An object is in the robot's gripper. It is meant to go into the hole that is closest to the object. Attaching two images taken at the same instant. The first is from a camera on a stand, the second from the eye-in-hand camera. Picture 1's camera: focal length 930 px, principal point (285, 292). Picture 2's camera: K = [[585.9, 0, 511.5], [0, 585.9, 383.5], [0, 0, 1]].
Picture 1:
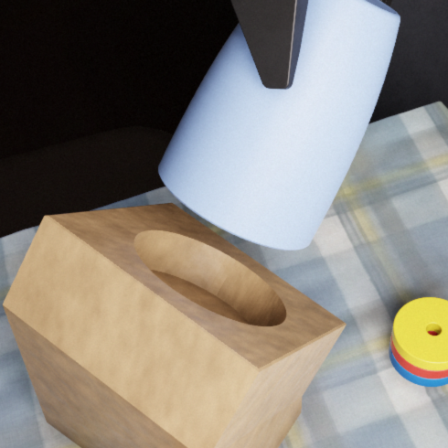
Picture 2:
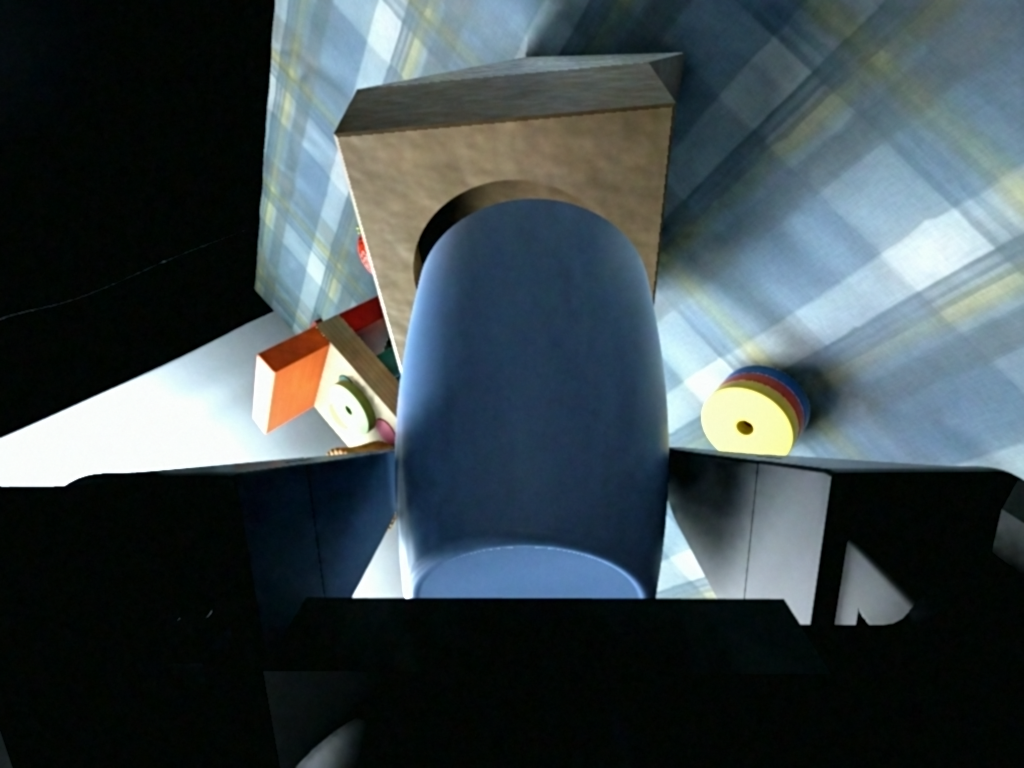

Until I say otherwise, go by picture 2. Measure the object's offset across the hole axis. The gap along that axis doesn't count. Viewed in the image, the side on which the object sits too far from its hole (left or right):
Right
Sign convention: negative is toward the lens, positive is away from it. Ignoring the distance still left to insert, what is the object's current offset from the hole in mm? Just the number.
-9.2
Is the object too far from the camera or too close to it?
Too close to the camera, by 9.2 mm.
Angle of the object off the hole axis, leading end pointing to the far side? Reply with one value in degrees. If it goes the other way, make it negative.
0
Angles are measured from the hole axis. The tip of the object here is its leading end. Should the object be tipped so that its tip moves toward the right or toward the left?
Its tip should move toward the left.
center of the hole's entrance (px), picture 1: (212, 276)
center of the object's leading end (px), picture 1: (235, 204)
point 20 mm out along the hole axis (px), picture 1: (232, 239)
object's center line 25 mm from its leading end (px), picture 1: (259, 156)
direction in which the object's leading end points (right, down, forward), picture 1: [-0.46, 0.81, 0.37]
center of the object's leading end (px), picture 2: (533, 304)
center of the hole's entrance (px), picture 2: (513, 276)
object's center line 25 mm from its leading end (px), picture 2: (532, 352)
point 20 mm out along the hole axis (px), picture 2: (515, 306)
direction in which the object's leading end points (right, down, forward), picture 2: [0.03, -0.69, 0.73]
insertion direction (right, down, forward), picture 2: [-0.02, -0.68, 0.73]
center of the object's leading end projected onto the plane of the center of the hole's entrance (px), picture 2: (528, 254)
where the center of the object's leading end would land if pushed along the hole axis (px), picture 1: (202, 263)
